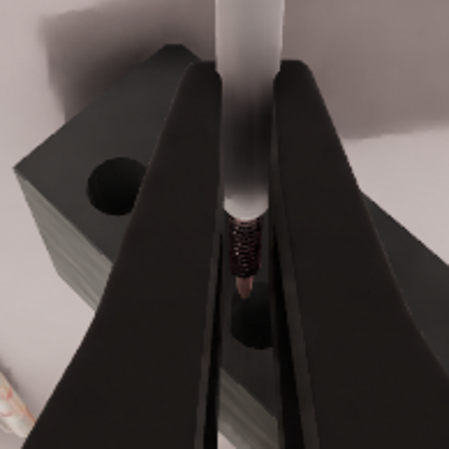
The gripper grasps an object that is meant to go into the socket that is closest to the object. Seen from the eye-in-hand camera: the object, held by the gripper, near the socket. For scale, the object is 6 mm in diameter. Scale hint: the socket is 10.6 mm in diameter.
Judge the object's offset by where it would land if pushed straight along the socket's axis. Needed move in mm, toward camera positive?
-2 mm
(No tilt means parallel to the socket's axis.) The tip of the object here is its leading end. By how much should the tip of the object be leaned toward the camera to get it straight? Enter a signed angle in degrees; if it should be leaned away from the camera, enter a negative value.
-7°
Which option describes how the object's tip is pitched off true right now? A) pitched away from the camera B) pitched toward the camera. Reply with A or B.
B
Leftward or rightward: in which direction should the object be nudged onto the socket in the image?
Rightward
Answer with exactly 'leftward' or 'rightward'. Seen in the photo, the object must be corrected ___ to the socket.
rightward
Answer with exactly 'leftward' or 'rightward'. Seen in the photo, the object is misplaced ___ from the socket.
leftward
